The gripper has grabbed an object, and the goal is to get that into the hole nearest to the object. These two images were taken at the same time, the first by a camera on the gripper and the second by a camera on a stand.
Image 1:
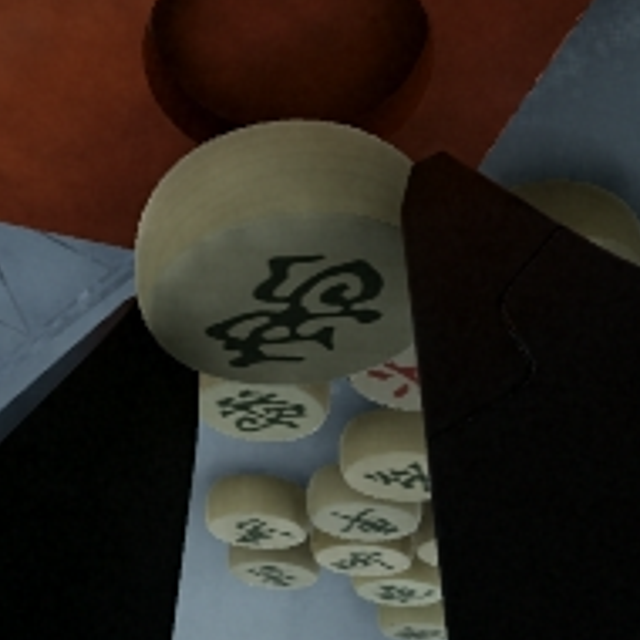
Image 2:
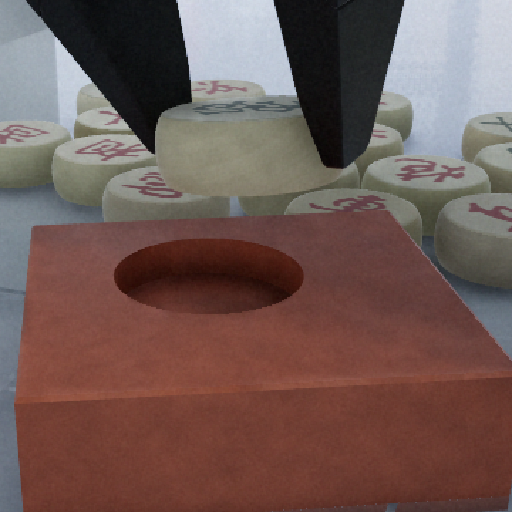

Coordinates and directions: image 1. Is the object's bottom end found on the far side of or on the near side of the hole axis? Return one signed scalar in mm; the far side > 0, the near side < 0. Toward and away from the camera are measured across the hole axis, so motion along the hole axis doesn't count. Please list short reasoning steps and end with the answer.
Image 1: leading end at (285, 223), hole at (285, 68)
Image 2: leading end at (252, 177), hole at (208, 273)
Let g be the gap along the axis, d the offset away from image 1's camera, and s the offset to the right in image 1
s ≈ 1.2 mm
In image 1 it looks 18.7 mm out along the axis: 0.62 g + 0.79 d - 0.01 s = 18.7
In image 2 it looks 18.5 mm out along the axis: 0.92 g + 0.14 d + 0.37 s = 18.5
Solving: g = 18.2 mm, d = 9.4 mm
So: 9.4
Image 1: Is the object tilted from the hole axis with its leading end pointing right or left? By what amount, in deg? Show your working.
Leading end at (285, 223)
10 mm back along its center line: (293, 288)
If it were straight, that would be at (281, 288)
The difference has a component of 11.1 px right
At about 8.72 px/mm, that's 11.1 / 8.72 = 1.3 mm
Its back end leans asin(1.3 / 10) = 7° that way, so its leading end points left
So: left, 7 degrees
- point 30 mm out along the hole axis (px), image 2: (208, 124)
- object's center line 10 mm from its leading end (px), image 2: (250, 125)
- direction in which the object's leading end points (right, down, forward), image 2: [0.07, 0.96, 0.28]
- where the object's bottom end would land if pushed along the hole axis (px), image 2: (250, 264)
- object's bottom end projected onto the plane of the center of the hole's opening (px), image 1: (290, 123)
